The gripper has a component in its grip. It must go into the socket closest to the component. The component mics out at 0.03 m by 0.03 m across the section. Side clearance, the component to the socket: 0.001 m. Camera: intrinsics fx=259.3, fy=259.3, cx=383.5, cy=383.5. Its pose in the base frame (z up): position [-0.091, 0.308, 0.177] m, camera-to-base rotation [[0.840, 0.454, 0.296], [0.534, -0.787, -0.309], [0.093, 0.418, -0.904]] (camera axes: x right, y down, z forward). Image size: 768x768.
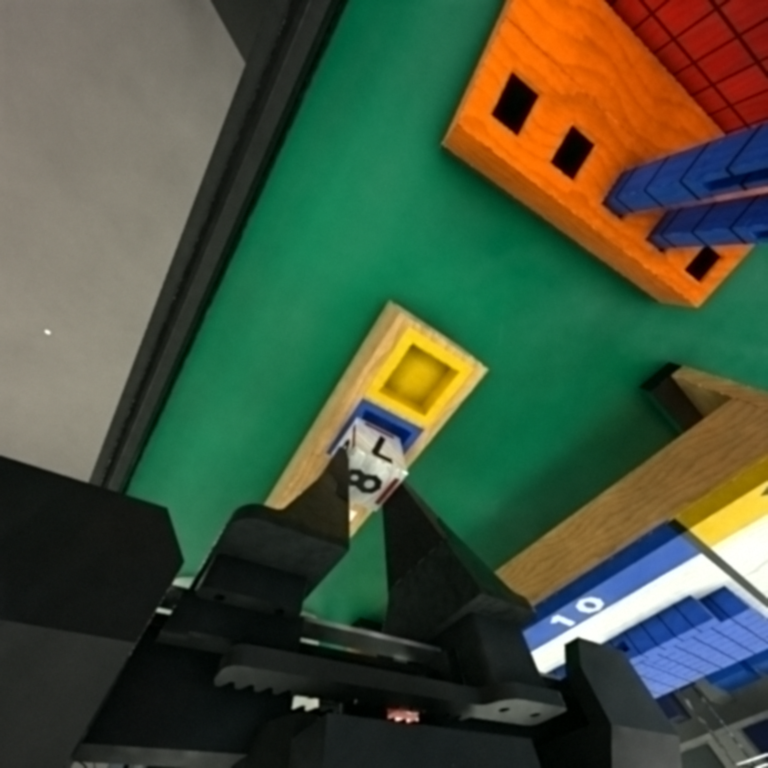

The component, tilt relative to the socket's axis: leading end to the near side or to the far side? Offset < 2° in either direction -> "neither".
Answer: neither

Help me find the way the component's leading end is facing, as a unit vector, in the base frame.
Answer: [0.02, -0.01, -1.00]

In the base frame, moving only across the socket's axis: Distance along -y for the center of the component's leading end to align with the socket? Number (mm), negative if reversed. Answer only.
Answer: -4.9

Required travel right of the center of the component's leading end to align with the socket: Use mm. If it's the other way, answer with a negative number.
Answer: 5.8

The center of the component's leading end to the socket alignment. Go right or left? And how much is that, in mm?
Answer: Right, 5.8 mm

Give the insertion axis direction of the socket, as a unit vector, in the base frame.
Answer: [0.00, 0.00, -1.00]

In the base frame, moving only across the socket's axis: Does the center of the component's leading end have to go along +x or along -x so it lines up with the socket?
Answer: +x

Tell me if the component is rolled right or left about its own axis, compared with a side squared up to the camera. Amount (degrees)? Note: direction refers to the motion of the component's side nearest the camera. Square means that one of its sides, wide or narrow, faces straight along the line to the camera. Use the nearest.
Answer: Right, 33°

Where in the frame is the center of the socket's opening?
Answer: (375, 441)

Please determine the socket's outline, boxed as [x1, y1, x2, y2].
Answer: [338, 410, 411, 469]

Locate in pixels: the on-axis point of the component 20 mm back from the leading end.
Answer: (366, 469)

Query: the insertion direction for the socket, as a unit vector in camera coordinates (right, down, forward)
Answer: [-0.09, -0.42, 0.90]

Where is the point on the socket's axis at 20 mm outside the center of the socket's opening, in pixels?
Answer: (377, 464)

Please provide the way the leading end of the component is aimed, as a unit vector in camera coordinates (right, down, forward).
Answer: [-0.08, -0.40, 0.91]

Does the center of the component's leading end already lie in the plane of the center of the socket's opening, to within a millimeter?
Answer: Yes

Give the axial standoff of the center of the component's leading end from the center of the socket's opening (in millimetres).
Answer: 1.0 mm

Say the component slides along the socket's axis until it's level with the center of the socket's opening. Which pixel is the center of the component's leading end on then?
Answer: (365, 444)
